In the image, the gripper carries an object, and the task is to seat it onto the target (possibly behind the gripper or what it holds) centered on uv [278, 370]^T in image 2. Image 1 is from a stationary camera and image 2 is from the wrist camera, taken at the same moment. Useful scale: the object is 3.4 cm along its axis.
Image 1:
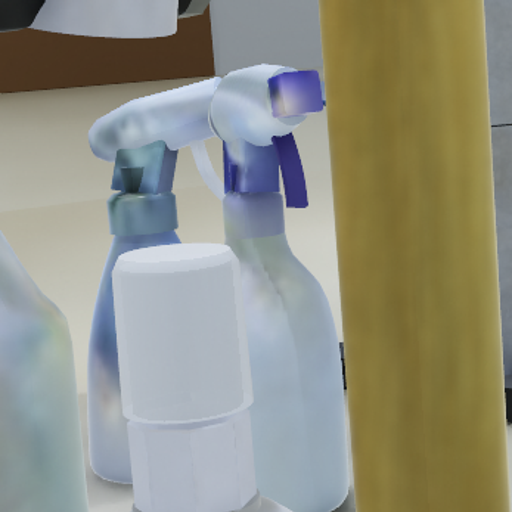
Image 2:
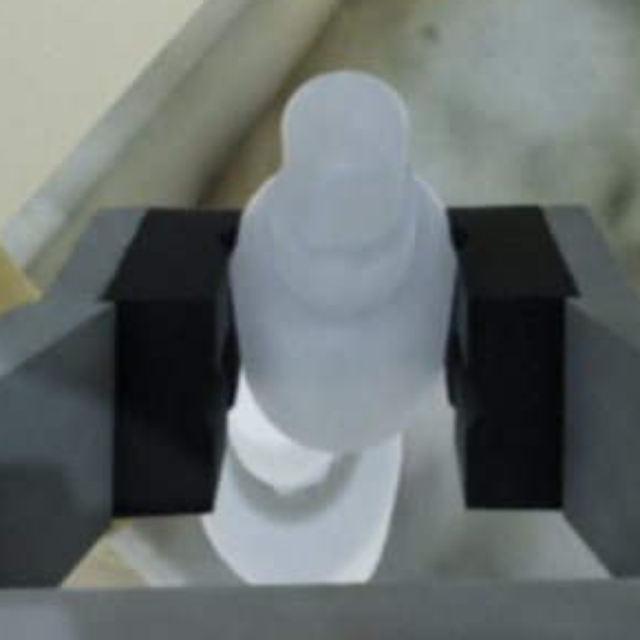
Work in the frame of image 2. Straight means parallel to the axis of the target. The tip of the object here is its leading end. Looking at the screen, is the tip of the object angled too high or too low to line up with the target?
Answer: Too low
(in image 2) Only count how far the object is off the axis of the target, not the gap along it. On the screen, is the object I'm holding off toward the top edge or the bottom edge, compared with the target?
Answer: bottom
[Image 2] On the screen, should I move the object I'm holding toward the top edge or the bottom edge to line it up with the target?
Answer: top
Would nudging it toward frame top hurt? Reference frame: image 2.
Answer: No
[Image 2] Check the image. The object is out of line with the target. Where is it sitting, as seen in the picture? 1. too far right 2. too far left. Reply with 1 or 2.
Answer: 1
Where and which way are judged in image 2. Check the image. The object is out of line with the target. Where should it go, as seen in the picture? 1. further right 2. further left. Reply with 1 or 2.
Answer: 2
